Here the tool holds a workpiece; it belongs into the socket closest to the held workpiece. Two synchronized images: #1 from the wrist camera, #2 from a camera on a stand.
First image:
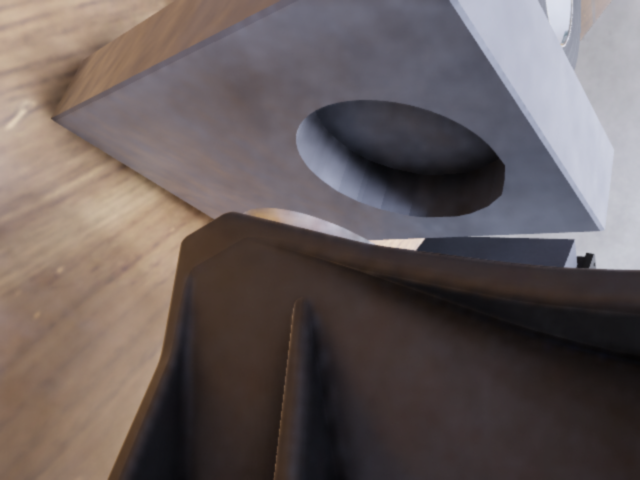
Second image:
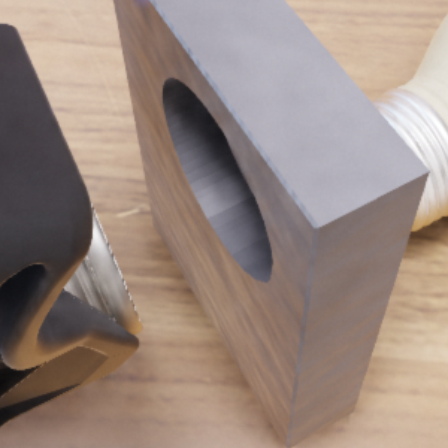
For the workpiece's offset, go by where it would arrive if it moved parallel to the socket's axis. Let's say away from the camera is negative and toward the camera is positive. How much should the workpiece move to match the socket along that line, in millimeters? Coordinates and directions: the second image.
+8.1 mm
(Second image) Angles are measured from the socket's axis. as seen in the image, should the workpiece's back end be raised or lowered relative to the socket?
it should be lowered.
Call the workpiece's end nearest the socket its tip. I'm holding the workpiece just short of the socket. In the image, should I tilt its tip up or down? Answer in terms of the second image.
Up
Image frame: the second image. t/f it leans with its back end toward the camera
false
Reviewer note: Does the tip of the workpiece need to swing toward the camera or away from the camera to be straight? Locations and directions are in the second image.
The tip needs to swing 6° away from the camera.
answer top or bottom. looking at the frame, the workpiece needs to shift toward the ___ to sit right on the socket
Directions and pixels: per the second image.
top
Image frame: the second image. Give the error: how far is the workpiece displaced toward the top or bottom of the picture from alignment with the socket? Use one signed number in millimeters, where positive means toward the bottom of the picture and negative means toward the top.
+0.8 mm
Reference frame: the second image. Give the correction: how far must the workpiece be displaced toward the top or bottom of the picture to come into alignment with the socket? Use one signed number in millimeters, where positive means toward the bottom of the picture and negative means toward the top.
-0.8 mm
